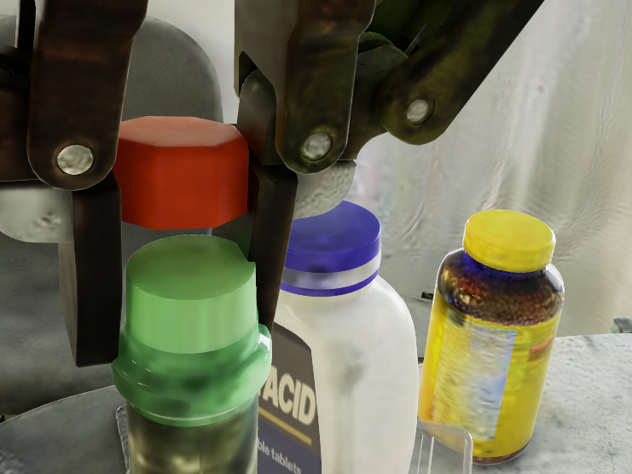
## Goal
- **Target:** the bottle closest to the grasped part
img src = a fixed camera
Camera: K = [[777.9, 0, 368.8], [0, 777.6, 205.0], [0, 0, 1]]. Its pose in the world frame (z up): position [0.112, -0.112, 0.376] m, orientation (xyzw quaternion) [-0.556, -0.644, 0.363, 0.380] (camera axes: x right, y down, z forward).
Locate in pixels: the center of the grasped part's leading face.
(175, 205)
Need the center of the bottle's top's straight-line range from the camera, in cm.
13.8 cm
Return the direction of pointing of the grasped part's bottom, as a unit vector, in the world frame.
[0.14, 0.01, -0.99]
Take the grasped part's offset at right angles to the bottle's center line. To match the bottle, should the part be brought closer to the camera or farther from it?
Closer
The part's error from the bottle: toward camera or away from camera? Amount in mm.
Away from camera, 6.6 mm.
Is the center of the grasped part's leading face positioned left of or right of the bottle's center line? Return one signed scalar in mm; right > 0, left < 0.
-2.5
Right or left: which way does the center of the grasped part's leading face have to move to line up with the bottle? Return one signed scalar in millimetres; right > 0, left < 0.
2.5
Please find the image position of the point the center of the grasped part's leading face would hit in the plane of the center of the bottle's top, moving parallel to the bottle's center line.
(176, 245)
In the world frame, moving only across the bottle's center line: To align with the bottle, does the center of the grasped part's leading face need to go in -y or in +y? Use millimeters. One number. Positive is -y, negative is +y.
-4.4
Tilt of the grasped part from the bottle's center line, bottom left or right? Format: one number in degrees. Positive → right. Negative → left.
-2
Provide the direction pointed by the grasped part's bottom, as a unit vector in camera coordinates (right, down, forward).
[-0.08, 0.94, 0.32]
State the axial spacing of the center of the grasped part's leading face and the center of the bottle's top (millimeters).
8.1 mm
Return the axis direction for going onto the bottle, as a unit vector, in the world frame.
[0.00, 0.00, -1.00]
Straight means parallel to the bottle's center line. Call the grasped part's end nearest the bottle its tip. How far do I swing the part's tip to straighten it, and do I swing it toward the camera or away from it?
8°, away from the camera
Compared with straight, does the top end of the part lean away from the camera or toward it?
away
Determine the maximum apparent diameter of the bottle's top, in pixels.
131 px
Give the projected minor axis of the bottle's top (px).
66 px
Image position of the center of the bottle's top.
(191, 264)
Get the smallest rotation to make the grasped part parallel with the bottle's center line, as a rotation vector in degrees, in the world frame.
[-1, 8, 0]
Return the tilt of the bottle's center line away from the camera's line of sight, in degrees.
59 degrees
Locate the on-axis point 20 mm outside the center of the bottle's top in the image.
(189, 158)
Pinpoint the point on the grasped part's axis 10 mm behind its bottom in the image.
(175, 150)
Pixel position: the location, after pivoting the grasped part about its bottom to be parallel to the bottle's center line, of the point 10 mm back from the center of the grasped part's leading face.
(174, 152)
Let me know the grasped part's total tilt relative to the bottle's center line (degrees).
8 degrees
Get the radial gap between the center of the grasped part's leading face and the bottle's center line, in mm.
7.1 mm
